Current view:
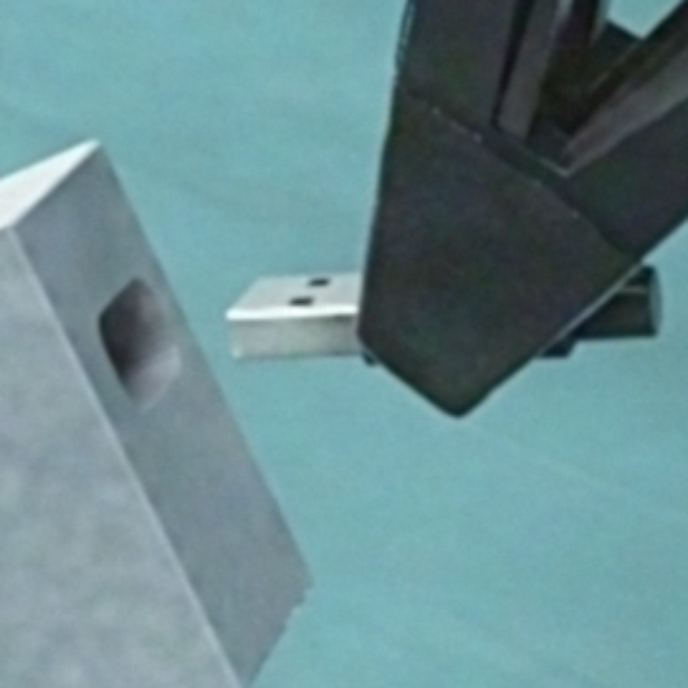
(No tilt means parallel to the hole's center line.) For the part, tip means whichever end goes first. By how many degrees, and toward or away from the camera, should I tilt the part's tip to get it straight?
3 degrees, away from the camera.

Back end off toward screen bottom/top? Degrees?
Toward screen bottom, 19°

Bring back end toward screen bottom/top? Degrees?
Toward screen top, 19°

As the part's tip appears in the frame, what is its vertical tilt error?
Tip tilted up

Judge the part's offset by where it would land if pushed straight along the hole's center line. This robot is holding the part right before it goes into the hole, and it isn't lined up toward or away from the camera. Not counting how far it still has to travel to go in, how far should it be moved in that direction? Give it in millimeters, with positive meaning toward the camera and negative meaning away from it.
-8.9 mm

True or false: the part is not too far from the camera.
True

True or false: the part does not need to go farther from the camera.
False

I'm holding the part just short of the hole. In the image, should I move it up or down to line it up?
up
